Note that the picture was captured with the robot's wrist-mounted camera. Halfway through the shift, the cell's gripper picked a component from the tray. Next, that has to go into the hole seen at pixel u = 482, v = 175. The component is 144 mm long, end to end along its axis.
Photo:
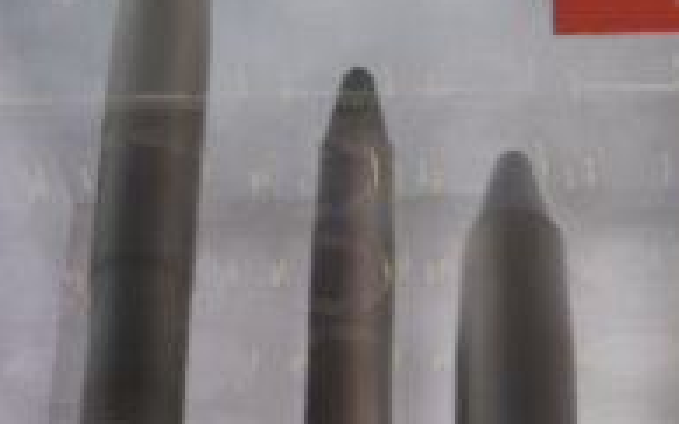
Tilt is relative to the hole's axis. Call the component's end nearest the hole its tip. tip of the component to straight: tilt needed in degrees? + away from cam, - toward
-10°
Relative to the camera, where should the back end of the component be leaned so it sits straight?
Away from the camera
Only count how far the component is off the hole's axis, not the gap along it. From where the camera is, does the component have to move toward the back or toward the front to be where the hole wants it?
back
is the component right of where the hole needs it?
yes
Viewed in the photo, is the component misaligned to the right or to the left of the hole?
Right
